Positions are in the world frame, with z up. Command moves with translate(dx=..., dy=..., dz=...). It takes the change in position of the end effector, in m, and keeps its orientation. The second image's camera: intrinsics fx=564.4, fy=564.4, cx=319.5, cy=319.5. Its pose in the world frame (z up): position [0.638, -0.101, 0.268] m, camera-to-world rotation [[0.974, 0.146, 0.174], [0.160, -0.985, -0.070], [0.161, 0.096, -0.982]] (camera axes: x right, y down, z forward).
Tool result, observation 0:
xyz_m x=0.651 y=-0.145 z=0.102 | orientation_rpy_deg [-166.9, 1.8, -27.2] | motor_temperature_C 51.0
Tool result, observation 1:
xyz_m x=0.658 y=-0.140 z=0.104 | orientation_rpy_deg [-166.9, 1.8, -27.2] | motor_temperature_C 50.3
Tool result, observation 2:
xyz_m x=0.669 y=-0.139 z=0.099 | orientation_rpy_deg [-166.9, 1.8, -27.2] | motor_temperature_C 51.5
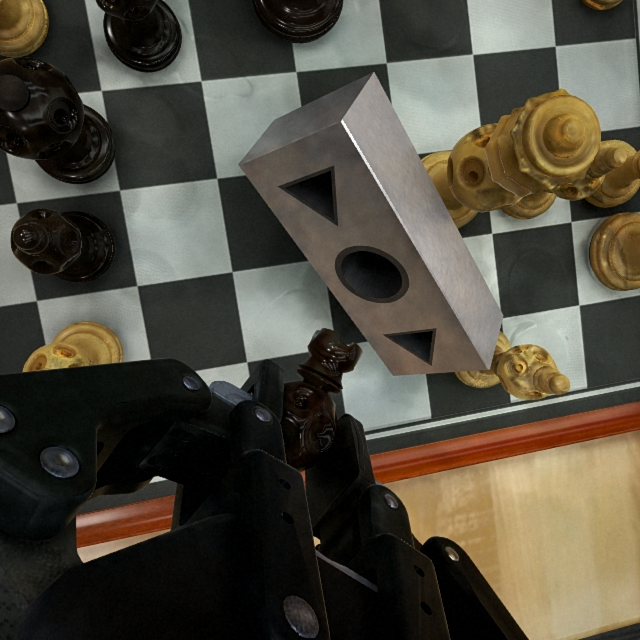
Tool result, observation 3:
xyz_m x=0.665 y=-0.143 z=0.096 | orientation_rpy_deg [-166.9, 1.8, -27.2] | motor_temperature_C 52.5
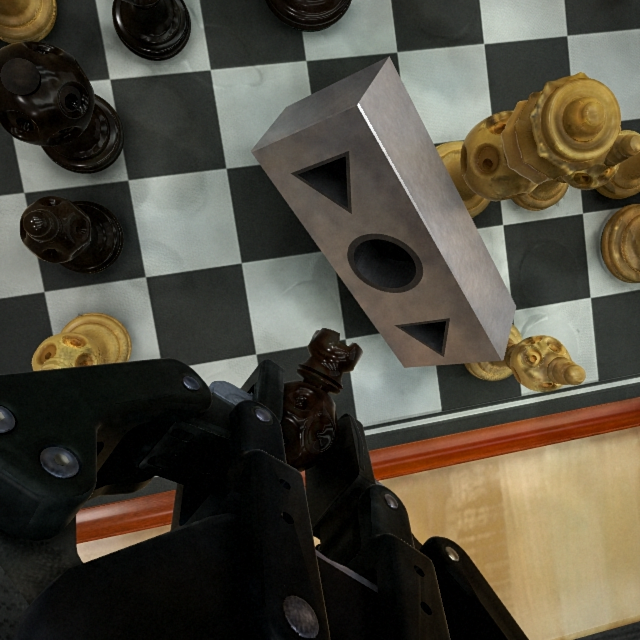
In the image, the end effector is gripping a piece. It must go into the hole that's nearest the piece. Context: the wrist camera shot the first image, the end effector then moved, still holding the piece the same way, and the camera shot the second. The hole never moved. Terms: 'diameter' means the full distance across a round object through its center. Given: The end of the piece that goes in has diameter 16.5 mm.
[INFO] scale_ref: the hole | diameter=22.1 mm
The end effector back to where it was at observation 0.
translate(dx=-0.014, dy=-0.002, dz=0.006)
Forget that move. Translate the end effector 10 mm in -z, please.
translate(dx=0.000, dy=0.000, dz=-0.010)
